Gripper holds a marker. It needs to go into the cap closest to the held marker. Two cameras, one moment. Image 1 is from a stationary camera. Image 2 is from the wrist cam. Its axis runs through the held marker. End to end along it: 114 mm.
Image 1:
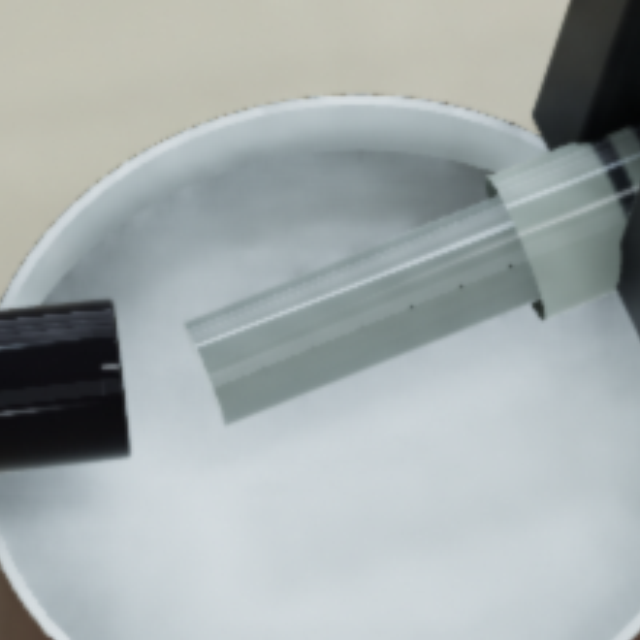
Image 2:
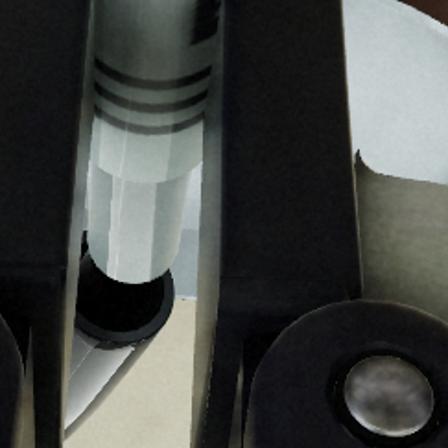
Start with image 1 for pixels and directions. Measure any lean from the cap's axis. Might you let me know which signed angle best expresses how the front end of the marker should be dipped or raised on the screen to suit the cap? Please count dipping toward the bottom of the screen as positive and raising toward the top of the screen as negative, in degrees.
-15°
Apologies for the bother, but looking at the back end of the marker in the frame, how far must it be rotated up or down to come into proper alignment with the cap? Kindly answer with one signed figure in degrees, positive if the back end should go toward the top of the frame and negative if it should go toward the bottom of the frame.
-15°
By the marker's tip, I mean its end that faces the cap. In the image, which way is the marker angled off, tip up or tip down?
Tip down
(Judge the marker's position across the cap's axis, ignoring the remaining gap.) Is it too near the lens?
No
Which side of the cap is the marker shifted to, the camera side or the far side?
The far side, 1.6 mm.
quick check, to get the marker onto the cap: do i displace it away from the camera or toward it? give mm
toward the camera, 1.6 mm
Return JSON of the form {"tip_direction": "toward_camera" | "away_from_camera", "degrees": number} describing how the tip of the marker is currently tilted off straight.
{"tip_direction": "toward_camera", "degrees": 2}
